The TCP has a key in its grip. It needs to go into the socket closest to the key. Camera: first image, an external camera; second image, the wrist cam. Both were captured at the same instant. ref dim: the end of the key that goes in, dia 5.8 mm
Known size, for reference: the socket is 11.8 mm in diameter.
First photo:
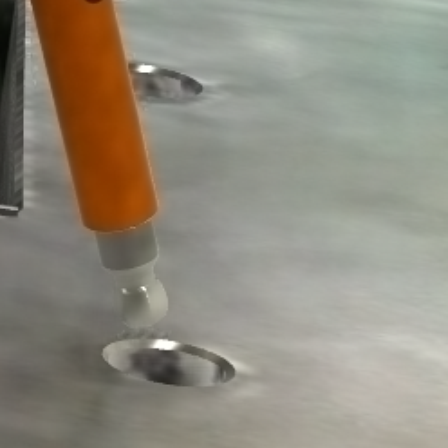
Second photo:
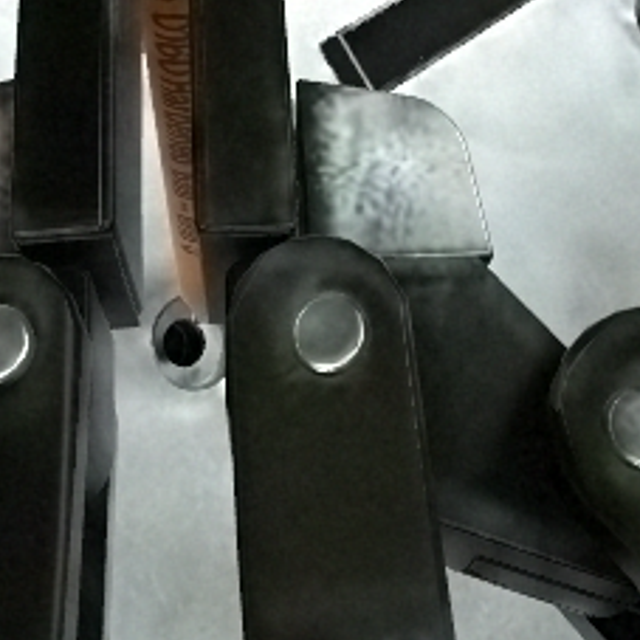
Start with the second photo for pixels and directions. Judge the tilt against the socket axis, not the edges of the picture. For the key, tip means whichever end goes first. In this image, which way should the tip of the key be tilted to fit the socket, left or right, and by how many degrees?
Left, 16 degrees
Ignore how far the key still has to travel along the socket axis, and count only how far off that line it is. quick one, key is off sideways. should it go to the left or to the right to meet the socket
to the left
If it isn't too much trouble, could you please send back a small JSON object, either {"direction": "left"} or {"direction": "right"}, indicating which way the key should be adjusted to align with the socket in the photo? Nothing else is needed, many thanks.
{"direction": "left"}
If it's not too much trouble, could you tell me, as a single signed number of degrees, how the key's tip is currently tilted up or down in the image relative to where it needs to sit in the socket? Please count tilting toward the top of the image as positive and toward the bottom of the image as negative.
-14°
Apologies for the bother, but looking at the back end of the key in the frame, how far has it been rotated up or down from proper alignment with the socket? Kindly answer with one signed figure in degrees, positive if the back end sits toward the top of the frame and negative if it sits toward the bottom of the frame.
+14°
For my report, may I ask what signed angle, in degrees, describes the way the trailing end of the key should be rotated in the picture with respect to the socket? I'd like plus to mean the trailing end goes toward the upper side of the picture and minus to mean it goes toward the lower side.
-14°
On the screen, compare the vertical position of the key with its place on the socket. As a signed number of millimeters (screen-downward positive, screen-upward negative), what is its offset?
-4.1 mm
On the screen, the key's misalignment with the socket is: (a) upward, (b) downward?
(a) upward
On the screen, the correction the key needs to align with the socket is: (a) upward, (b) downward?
(b) downward
